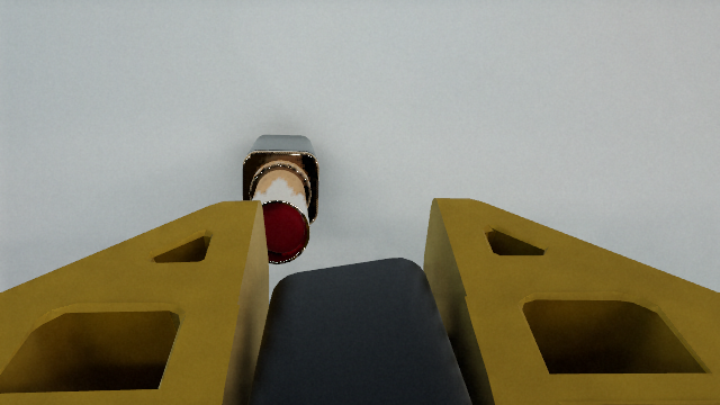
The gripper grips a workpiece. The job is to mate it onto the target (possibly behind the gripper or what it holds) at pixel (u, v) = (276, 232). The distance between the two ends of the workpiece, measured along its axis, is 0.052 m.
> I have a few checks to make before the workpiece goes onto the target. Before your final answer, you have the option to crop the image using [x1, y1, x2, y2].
[150, 35, 520, 405]
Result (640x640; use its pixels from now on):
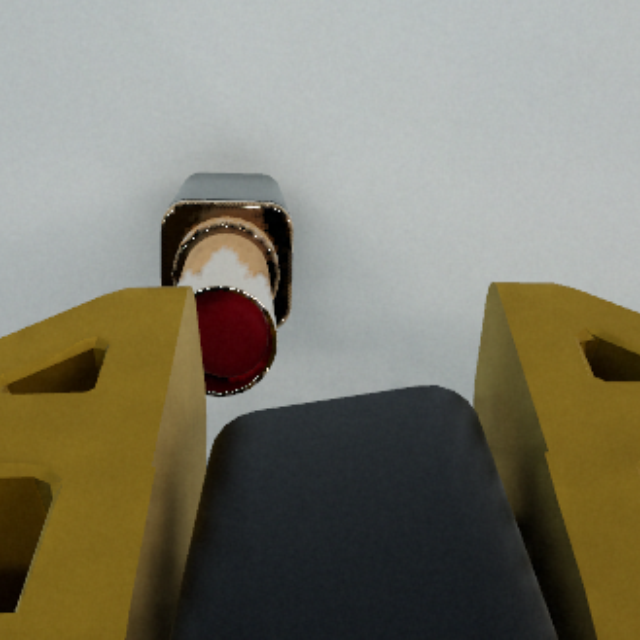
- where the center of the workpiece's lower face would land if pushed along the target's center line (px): [320, 381]
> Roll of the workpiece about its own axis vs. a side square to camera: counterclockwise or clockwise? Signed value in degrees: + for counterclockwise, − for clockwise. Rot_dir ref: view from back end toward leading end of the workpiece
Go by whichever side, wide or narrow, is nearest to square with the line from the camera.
5
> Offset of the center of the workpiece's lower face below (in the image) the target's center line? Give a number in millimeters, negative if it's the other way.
3
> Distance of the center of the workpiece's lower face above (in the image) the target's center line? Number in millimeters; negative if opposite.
-3
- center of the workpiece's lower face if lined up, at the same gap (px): [208, 467]
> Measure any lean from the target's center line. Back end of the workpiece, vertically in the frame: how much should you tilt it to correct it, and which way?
6°, up
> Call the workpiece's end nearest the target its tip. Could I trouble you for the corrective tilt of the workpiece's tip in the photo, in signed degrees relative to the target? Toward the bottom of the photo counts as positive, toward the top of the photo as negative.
+6°
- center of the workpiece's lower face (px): [358, 522]
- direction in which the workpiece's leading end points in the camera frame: [-0.04, -0.27, 0.96]
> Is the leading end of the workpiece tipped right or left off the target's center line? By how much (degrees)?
4 deg right
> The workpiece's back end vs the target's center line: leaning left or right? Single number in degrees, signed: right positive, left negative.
-4
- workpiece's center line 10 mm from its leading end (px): [365, 622]
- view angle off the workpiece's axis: 27 deg
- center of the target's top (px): [220, 342]
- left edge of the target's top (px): [161, 343]
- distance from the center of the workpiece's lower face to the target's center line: 9 mm
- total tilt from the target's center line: 7 deg
